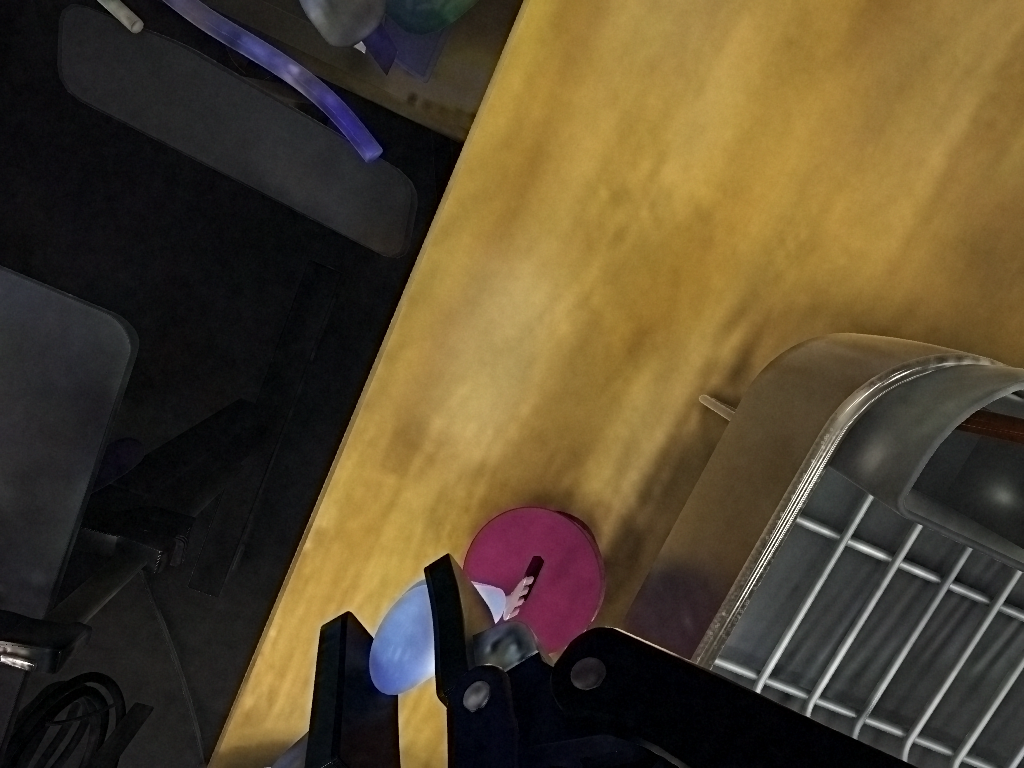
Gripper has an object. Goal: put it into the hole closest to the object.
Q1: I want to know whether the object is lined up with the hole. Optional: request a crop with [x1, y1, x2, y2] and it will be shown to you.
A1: [430, 500, 580, 650]
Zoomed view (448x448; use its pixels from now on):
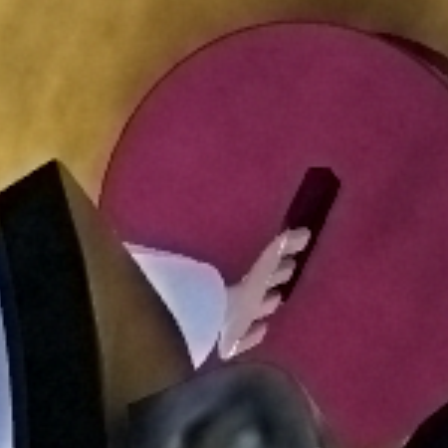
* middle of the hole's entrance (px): (297, 234)
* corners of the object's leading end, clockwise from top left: (302, 226), (312, 231), (260, 343), (250, 338)
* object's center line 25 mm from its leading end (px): (244, 298)
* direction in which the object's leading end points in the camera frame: [0.22, 0.27, 0.94]
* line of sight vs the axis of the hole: 11°
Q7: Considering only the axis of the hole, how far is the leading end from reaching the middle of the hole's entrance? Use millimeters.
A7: Can't tell exactly when looking along the axis: roughly 4 to 34 mm. A look from the side would settle it.
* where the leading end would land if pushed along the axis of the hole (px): (314, 275)
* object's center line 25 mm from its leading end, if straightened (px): (245, 295)
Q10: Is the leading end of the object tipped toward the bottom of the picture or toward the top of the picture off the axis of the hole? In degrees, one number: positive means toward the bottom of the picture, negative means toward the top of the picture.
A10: -1
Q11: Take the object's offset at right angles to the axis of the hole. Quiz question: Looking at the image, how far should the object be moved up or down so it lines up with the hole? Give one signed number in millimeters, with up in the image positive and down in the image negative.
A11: +6.2 mm
